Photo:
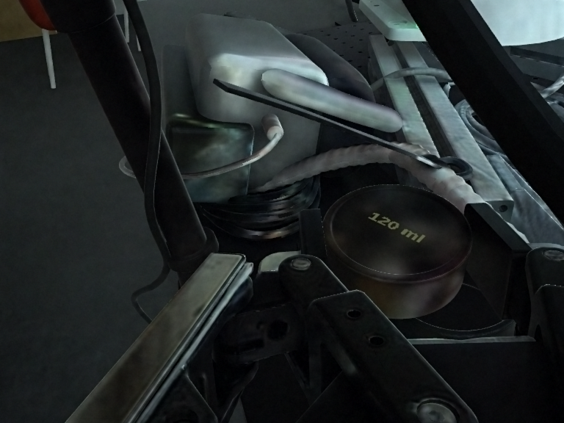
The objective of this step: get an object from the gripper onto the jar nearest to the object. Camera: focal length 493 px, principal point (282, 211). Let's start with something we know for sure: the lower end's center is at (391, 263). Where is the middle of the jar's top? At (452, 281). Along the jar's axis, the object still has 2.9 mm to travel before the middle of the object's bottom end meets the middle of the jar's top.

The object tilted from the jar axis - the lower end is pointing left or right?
Left

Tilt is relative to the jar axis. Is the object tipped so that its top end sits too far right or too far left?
right

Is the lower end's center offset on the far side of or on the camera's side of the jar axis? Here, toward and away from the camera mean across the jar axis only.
Far side

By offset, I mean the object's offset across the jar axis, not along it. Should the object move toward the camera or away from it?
toward

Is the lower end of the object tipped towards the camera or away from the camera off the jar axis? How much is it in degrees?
Away, 4 degrees

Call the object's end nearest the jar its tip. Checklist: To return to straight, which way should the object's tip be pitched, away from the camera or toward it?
The tip should be pitched 4° toward the camera.

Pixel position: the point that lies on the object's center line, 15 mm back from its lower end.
(395, 230)

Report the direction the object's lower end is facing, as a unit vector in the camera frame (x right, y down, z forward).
[0.03, 0.79, 0.61]

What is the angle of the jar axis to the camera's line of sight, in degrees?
50 degrees

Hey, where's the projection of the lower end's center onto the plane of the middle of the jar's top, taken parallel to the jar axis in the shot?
(390, 270)

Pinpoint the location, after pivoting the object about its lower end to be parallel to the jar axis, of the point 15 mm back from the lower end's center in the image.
(392, 227)
